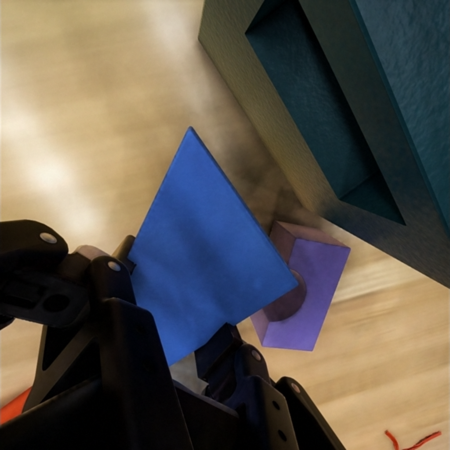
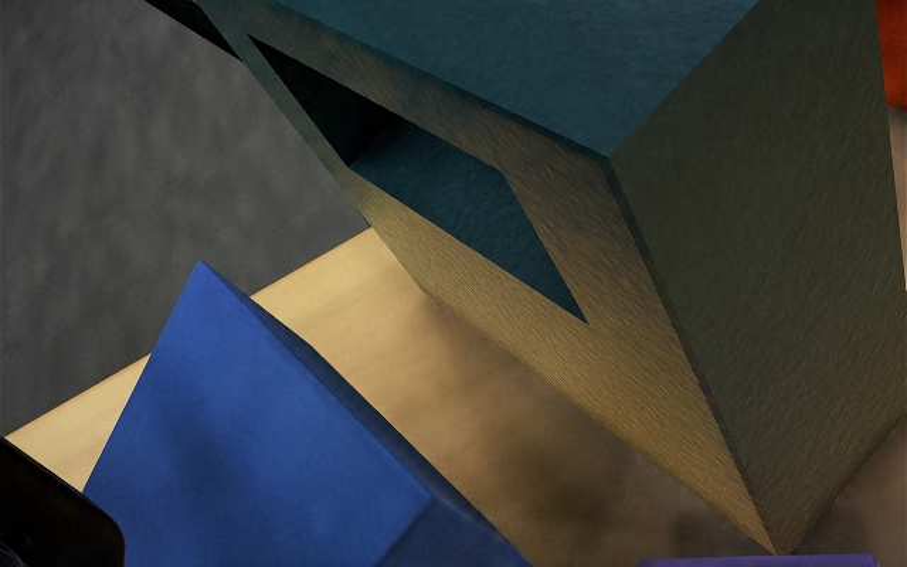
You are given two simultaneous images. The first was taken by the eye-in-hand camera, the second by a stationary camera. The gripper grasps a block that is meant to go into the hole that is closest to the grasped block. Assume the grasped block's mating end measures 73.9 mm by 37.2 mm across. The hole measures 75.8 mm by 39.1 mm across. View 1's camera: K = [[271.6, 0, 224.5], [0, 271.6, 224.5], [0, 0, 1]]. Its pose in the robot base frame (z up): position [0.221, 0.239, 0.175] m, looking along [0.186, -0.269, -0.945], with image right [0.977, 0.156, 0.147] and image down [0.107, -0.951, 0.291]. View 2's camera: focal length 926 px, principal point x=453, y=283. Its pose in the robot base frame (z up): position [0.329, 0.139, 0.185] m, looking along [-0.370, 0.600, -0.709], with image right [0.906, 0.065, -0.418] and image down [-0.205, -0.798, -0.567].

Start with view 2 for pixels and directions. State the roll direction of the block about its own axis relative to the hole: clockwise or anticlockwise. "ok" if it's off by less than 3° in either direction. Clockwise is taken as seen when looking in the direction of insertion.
ok

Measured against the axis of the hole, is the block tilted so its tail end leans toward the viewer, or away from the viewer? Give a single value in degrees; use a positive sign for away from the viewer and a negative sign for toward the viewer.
4

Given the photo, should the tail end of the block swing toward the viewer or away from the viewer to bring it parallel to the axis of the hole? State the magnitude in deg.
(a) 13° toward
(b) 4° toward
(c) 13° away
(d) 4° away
b

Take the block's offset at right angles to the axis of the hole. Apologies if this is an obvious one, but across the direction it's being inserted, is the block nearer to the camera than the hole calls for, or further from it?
further

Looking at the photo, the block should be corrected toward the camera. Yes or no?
Yes

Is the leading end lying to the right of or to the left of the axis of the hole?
right

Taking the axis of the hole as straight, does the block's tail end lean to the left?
no

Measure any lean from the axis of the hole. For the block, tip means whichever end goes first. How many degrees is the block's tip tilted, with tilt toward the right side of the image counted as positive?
-3°
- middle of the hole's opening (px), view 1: x=320, y=123
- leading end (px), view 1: x=244, y=202
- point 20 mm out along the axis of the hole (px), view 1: x=271, y=160
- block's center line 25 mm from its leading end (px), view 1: x=196, y=235
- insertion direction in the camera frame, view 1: [0.80, -0.60, -0.06]
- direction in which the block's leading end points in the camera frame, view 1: [0.82, -0.56, -0.13]
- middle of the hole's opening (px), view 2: x=405, y=168
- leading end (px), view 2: x=357, y=402
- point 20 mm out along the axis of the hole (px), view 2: x=324, y=248
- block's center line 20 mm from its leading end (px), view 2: x=280, y=489
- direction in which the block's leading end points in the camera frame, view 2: [0.66, -0.74, 0.10]
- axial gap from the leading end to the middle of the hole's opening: 34.8 mm
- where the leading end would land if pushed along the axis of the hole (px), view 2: x=492, y=262
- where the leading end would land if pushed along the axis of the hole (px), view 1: x=311, y=152
